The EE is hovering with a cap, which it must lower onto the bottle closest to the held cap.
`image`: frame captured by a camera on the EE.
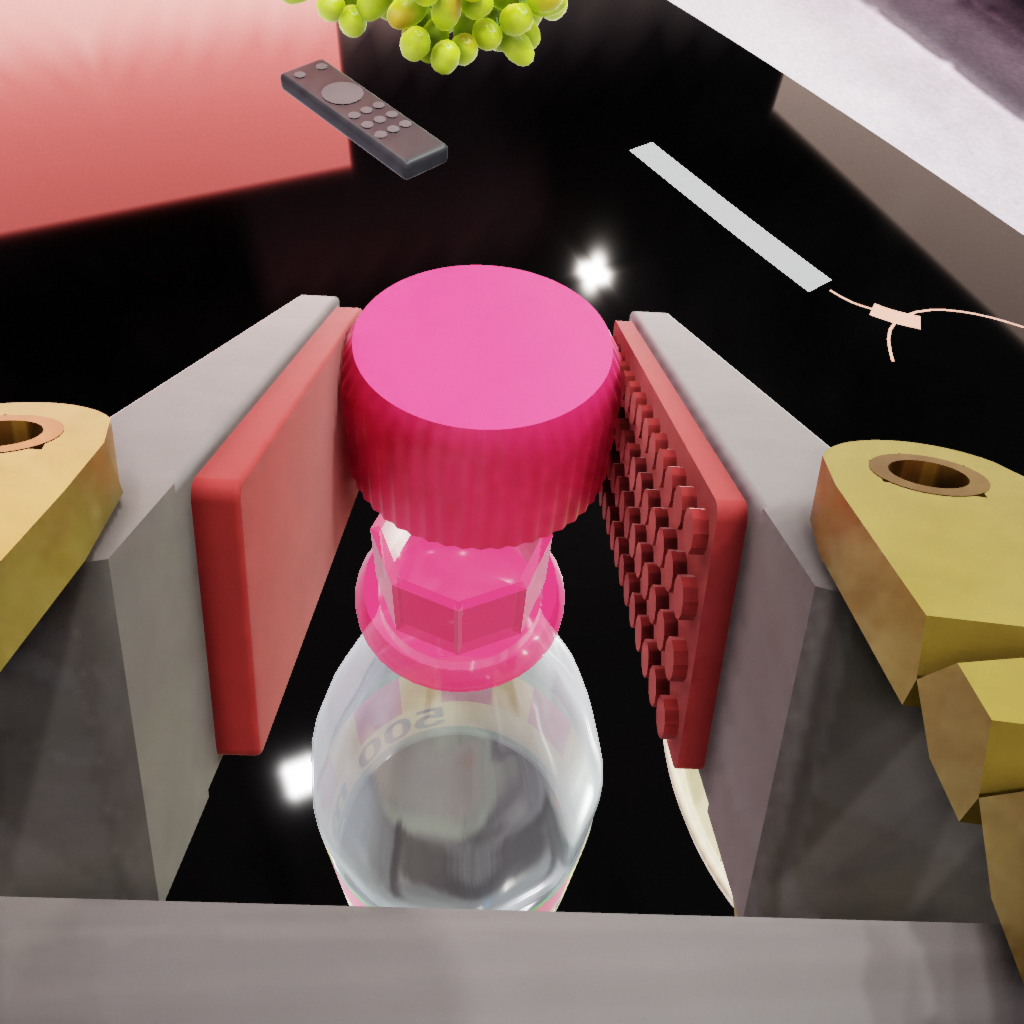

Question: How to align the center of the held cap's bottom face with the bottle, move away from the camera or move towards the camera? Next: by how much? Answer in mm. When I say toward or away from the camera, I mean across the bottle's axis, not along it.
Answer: 2.6 mm away
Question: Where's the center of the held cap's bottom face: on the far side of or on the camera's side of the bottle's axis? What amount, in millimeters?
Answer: 2.6 mm to the camera's side
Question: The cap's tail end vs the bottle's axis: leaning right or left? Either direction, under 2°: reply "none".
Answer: none
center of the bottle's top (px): [461, 531]
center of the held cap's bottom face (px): [479, 448]
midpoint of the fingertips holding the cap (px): [481, 403]
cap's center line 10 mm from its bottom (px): [481, 383]
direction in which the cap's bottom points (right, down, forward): [-0.06, 0.66, 0.75]
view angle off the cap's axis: 45°
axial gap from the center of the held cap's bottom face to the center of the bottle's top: 21.0 mm
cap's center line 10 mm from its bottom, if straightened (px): [481, 389]
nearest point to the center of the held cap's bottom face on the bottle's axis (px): [463, 431]
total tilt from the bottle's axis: 5°
